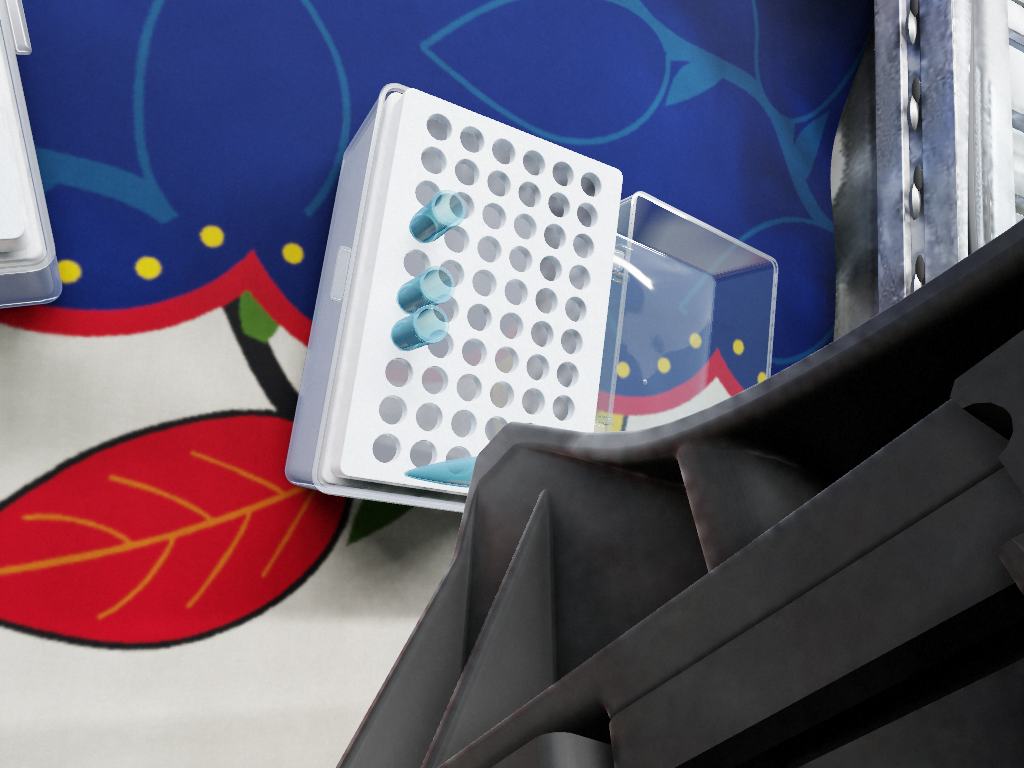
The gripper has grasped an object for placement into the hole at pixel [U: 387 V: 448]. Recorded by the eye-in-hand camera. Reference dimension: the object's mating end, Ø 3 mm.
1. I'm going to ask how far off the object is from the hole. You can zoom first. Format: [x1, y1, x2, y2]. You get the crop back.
[330, 400, 480, 550]
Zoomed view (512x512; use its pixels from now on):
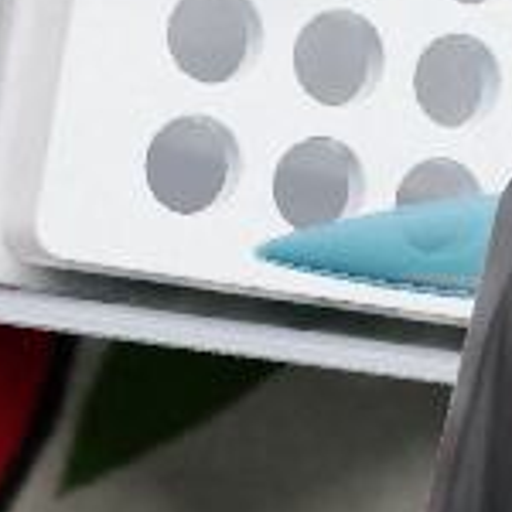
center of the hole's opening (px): [194, 166]
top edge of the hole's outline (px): [195, 115]
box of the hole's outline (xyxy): [146, 116, 241, 216]
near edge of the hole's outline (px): [145, 166]
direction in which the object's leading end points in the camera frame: [-0.47, 0.11, 0.88]
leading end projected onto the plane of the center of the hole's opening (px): [247, 251]
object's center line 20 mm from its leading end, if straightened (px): [356, 254]
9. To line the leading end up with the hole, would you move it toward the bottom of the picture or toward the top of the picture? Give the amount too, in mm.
6.7 mm up
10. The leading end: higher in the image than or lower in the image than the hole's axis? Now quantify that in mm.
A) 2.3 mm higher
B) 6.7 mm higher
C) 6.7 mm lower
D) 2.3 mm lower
C
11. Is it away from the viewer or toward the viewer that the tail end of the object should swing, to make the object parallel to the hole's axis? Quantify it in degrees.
1° toward
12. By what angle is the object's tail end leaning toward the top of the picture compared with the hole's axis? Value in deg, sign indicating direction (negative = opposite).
1
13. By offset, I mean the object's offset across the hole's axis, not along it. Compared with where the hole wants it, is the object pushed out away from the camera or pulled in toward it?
Pushed out
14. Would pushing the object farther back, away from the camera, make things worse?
Yes
